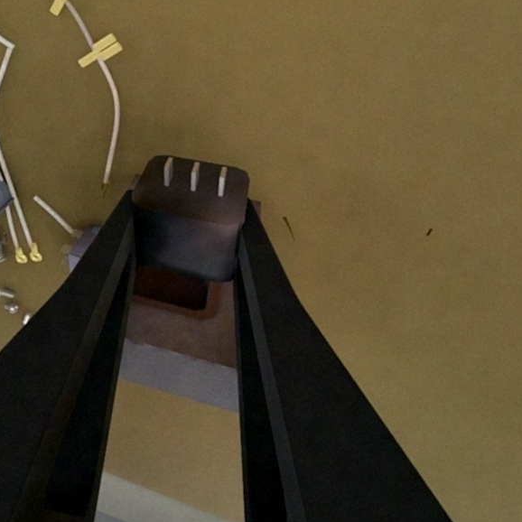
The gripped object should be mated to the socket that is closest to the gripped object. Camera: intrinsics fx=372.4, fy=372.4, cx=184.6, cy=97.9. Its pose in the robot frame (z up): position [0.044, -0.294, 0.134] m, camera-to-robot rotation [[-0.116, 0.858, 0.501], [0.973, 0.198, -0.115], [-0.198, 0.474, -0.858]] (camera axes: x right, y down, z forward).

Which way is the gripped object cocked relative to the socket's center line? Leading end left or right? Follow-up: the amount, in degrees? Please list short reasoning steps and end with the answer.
Leading end at x=190, y=241
20 mm back along its center line: x=192, y=189
If it were straight, that would be at x=199, y=190
The difference has a component of 7.4 px left
At about 3.87 px/mm, that's 7.4 / 3.87 = 1.9 mm
Its tail end leans asin(1.9 / 20) = 5° that way, so its leading end points right
Answer: 5° right

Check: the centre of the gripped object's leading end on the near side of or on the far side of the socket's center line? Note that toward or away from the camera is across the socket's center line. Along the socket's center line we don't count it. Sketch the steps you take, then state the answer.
Leading end at x=190, y=241, socket at x=170, y=271
Gap along the axis ≈ 36.1 mm
Pushed straight in, it lands at x=177, y=313
Its miss has a component of 39.6 px to the near side
Scale that way ≈ 2.7 px/mm
Offset = 39.6 / 2.7 = 14.7 mm
Answer: Near side

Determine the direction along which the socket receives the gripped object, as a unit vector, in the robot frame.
[1.00, 0.00, 0.00]

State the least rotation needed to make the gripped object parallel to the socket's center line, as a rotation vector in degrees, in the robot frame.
[0, -1, -5]

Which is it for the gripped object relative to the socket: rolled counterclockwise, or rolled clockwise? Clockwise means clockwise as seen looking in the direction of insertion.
Clockwise

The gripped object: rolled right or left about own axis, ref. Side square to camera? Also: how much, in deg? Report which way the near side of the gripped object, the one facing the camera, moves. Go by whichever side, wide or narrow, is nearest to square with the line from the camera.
11° left

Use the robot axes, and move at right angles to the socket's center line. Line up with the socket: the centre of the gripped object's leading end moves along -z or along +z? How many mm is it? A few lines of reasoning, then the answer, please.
Move right ≈ -4.7 mm, along [0.00, 1.00, -0.07]
Move to the far side ≈ 14.7 mm, along [0.00, -0.07, -1.00]
z: -4.7 × -0.07 + 14.7 × -1.0 = -14.4 mm
Answer: 14.4 mm -z

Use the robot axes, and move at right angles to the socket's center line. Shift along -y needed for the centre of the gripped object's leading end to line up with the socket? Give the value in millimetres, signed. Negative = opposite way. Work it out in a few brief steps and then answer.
Move right ≈ -4.7 mm, along [0.00, 1.00, -0.07]
Move to the far side ≈ 14.7 mm, along [0.00, -0.07, -1.00]
y: -4.7 × 1.0 + 14.7 × -0.07 = -5.7 mm
Answer: 5.7

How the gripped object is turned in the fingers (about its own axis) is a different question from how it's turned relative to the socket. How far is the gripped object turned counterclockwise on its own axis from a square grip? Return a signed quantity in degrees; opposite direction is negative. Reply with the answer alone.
-11

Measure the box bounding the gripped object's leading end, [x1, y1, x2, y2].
[130, 205, 243, 286]

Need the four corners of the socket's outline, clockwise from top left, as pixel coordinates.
x=139, y=236, x=215, y=255, x=207, y=313, x=119, y=290

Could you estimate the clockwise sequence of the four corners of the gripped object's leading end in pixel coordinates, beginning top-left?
x=154, y=205, x=243, y=223, x=234, y=286, x=130, y=261

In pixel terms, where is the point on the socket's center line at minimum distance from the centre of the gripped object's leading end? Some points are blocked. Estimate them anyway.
x=181, y=201
